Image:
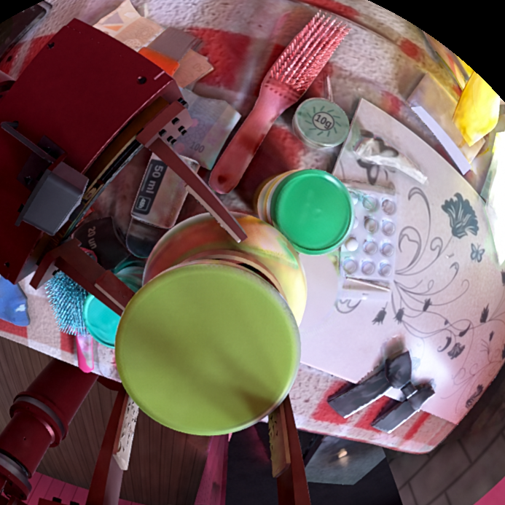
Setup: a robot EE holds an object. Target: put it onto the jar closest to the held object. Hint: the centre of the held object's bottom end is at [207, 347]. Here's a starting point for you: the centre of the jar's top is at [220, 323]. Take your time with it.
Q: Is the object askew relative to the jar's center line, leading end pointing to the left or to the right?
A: left

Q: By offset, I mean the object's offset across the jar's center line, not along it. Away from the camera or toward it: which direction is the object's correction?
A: Toward the camera.

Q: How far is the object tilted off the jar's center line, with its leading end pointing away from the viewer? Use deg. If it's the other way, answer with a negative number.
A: 10

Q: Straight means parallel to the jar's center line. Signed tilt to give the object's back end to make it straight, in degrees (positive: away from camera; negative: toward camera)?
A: +10°
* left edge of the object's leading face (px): [123, 338]
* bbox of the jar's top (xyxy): [152, 254, 290, 378]
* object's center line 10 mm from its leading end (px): [207, 356]
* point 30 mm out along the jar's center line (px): [217, 352]
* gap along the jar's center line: 25.0 mm
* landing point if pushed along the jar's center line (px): [211, 324]
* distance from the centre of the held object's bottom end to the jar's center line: 5.1 mm
